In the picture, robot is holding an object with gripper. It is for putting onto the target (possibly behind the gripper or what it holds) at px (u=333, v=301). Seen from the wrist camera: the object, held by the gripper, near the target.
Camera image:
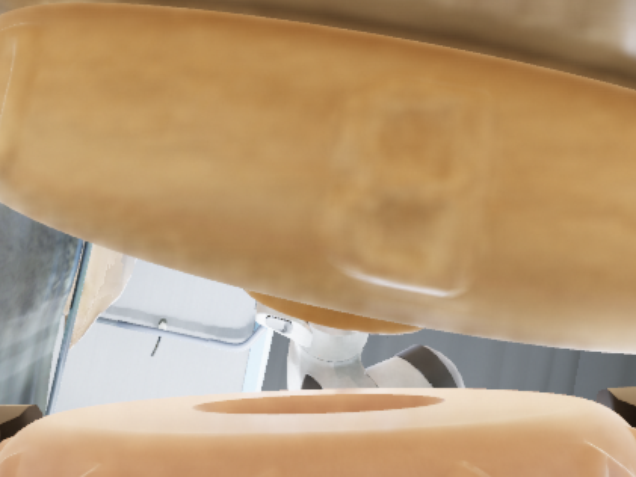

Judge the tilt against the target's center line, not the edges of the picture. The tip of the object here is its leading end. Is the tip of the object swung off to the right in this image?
No.
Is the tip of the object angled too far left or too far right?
Too far left
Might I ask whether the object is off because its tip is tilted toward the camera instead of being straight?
No
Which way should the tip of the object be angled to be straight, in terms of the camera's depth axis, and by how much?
Toward the camera, 19°
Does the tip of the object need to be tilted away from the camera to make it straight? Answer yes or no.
no
